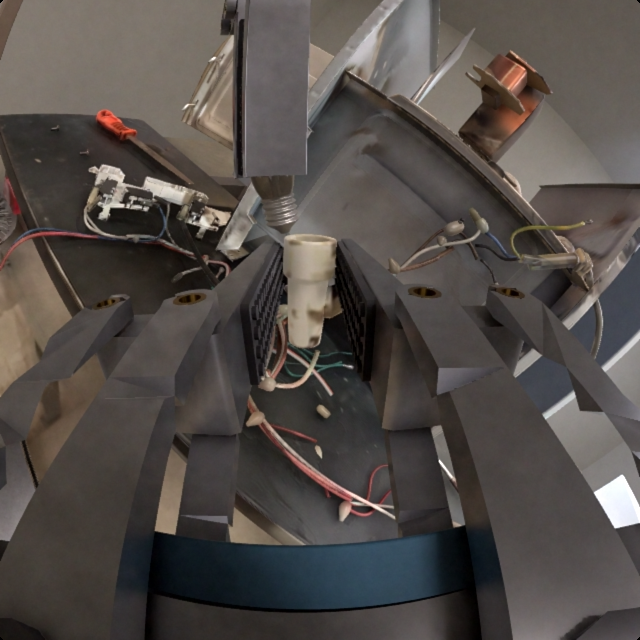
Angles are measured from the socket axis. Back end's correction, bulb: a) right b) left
a

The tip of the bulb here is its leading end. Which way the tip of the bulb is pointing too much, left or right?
It points too much to the right.

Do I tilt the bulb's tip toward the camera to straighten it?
Yes.

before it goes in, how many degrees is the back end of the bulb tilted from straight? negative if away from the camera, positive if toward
+5°

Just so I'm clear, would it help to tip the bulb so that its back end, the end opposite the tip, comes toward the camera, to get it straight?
No

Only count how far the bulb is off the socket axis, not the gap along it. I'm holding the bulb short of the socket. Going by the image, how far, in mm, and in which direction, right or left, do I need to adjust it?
10.4 mm, right

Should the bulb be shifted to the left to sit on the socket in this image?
No

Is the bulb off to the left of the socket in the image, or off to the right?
It's off to the left.
